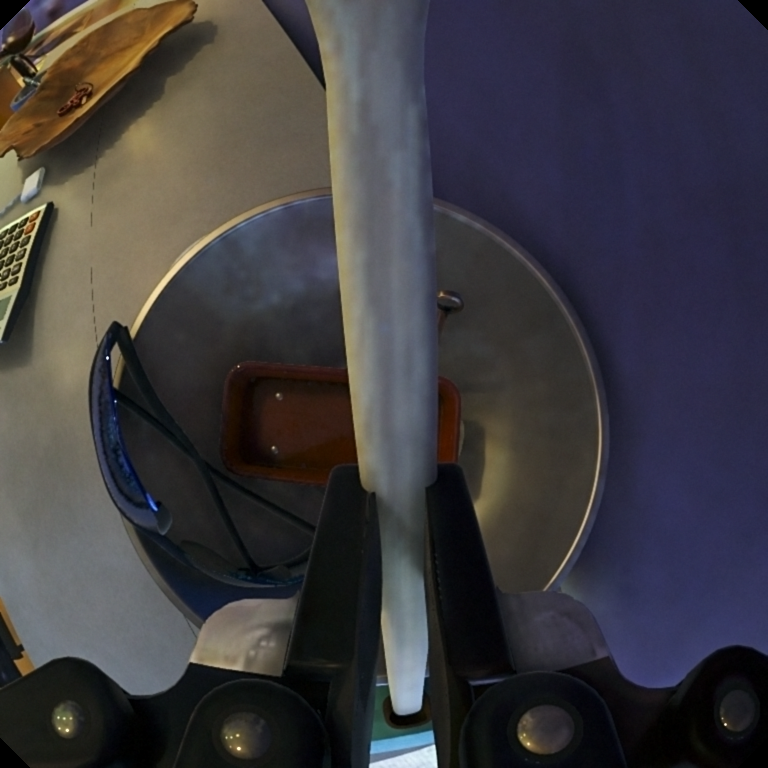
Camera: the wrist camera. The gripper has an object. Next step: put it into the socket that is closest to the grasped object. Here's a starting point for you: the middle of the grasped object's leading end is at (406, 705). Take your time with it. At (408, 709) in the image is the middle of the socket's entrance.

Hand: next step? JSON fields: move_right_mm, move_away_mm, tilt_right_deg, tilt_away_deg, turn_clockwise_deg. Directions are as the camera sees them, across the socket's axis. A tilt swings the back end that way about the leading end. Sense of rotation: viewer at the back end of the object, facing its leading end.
{"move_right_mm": 0.5, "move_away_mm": -1.5, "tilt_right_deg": 0, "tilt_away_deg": -1, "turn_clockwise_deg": 0}
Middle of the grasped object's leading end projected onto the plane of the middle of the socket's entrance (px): (406, 706)
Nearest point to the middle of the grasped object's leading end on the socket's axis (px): (408, 708)
